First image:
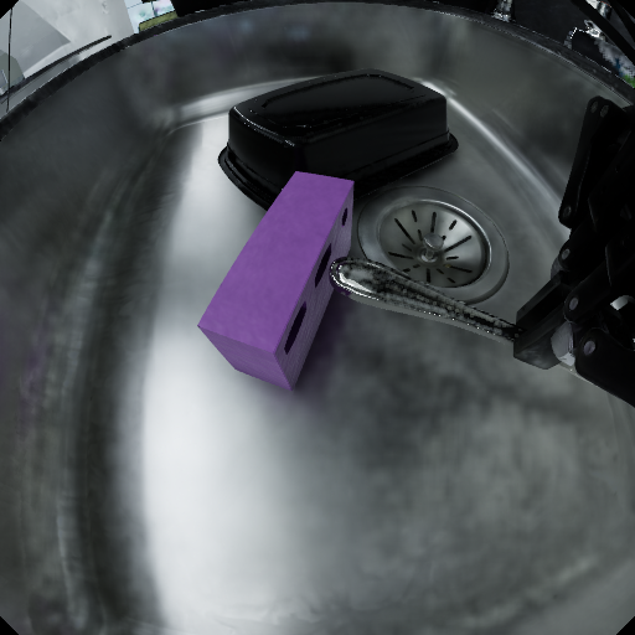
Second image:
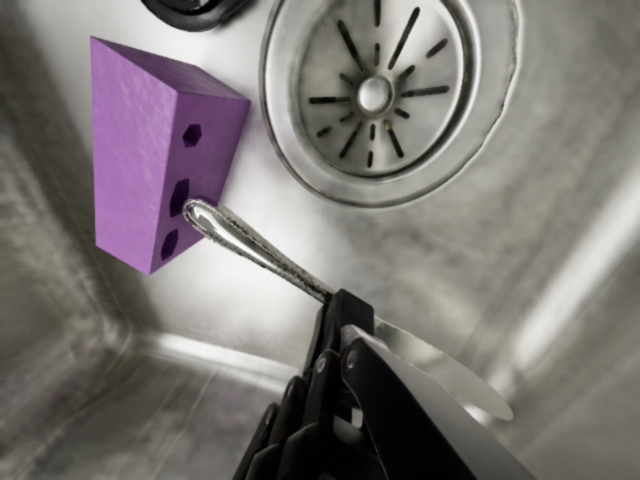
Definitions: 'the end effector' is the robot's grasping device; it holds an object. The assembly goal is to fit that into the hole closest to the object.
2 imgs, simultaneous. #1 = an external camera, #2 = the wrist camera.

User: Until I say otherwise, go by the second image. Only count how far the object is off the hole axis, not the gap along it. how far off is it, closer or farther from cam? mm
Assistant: farther, 1 mm

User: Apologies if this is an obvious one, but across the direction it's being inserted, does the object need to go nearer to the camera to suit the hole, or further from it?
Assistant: nearer

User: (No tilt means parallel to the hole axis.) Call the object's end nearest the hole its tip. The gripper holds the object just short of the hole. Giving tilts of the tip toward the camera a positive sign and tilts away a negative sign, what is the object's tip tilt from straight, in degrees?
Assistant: +3°

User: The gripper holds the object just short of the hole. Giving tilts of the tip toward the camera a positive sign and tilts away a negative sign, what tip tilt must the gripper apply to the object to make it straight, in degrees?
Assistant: -3°

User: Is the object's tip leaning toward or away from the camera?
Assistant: It's leaning toward the camera.

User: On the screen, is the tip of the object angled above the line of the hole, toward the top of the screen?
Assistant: Yes

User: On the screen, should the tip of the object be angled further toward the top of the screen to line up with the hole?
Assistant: No
